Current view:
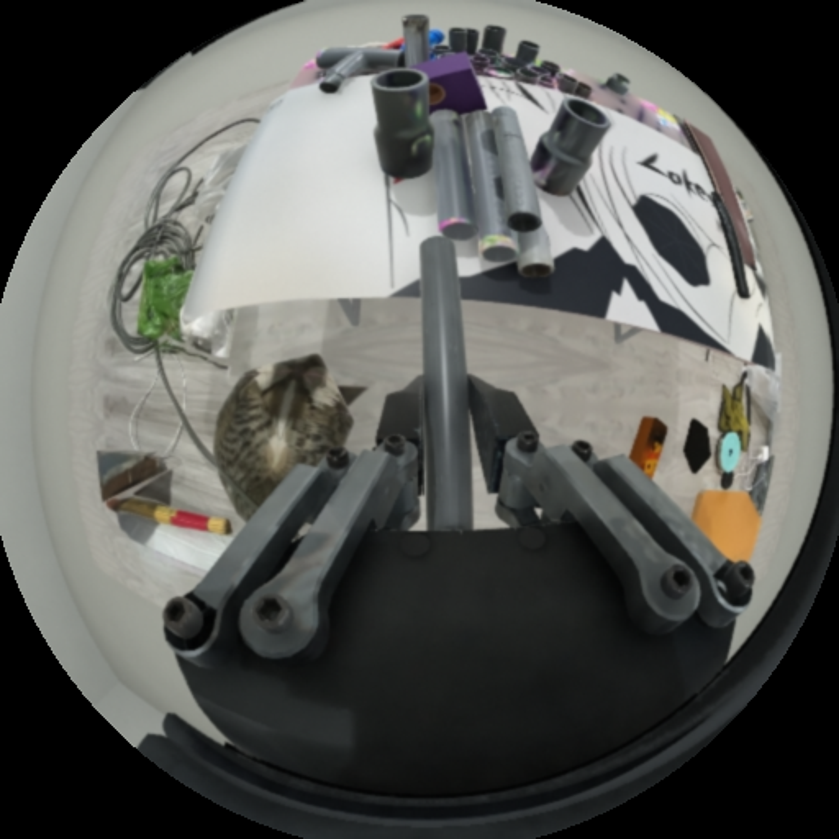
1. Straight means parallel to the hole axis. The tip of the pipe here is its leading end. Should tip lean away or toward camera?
toward
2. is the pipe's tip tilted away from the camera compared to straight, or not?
yes
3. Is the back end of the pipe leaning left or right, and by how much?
Right, 1.6°
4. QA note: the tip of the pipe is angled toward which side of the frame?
Left
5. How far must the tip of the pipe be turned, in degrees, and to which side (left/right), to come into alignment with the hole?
1.6 degrees, right
